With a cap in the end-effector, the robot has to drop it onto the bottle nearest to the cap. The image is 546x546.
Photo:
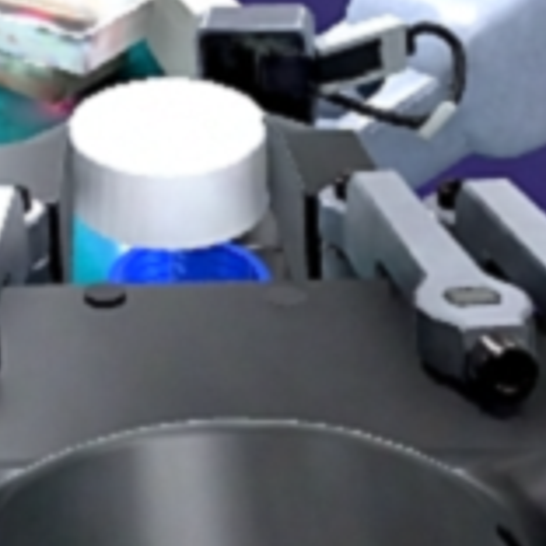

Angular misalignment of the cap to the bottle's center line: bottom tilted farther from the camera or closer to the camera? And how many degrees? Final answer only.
Closer, 1 degree
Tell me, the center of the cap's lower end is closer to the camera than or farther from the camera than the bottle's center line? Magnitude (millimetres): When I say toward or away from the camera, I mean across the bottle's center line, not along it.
Farther, 5.5 mm
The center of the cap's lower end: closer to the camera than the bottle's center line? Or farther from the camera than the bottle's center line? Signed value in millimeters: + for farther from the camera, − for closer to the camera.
5.5
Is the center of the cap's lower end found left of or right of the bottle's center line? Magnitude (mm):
Left, 2.9 mm
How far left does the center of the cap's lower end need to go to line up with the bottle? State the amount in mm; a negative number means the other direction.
-2.9
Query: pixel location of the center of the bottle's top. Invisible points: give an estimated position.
(188, 281)
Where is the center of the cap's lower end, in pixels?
(169, 194)
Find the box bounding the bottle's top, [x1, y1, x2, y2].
[106, 234, 272, 334]
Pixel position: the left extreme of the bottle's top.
(106, 281)
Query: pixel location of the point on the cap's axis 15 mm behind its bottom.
(166, 120)
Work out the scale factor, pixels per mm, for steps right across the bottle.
5.5
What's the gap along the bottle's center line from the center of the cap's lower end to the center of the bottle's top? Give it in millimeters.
14.5 mm
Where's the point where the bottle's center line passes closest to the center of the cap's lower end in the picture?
(186, 211)
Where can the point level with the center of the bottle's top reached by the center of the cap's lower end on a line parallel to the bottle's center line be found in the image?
(172, 263)
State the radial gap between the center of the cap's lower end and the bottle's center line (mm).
6.2 mm
